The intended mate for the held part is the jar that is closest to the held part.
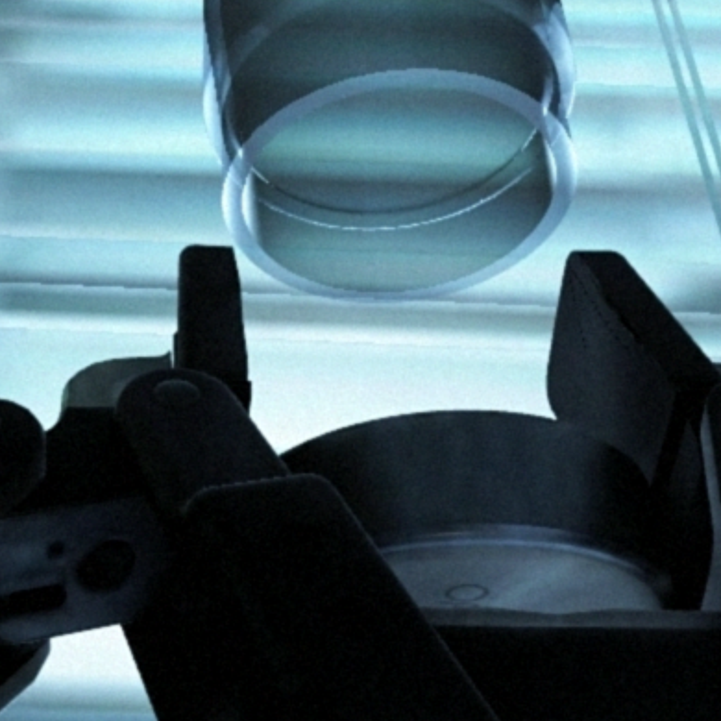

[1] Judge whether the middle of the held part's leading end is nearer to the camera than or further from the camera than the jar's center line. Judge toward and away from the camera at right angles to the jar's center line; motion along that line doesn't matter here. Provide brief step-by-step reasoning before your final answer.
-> Leading end at [434, 515], jar at [396, 199]
Gap along the axis ≈ 29.0 mm
Pushed straight on, it lands at [410, 302]
Its miss has a component of 103.2 px further from the camera
Scale that way ≈ 5.4 px/mm
Offset = 103.2 / 5.4 = 19.1 mm
Final answer: further
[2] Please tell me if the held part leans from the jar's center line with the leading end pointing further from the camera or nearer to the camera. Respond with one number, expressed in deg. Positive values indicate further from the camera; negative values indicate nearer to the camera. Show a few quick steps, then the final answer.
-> If it were straight, the held part would be seen about 63° from end-on
It's seen about 63° from end-on
Its rear end leans 63 - 63 = 0°
Final answer: 0
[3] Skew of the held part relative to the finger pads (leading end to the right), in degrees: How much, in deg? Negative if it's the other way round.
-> 0
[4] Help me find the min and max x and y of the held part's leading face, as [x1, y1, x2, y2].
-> [230, 408, 647, 597]
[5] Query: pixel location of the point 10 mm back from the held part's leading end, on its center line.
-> [444, 601]
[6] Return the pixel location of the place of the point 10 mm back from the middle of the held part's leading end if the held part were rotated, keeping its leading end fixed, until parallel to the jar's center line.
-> [444, 601]
